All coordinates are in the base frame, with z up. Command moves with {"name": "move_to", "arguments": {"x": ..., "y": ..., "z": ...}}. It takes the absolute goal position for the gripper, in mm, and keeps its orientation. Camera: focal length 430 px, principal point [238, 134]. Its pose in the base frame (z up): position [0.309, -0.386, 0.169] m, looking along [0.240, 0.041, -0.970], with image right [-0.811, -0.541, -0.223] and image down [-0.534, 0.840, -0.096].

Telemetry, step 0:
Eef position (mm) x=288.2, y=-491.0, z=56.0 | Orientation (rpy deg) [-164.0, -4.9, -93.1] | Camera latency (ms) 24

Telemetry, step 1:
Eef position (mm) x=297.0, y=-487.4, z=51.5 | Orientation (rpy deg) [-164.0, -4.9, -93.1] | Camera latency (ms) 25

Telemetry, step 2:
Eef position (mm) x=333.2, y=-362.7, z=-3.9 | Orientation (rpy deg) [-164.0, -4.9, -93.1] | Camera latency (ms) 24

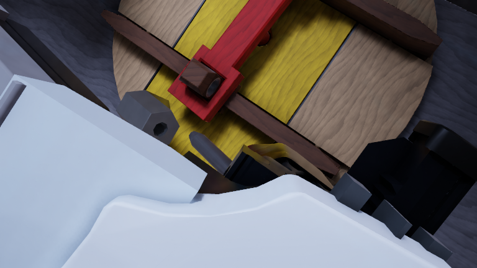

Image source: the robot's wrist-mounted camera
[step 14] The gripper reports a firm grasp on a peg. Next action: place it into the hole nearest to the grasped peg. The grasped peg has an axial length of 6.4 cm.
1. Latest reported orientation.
[-164.0, -4.9, -93.1]
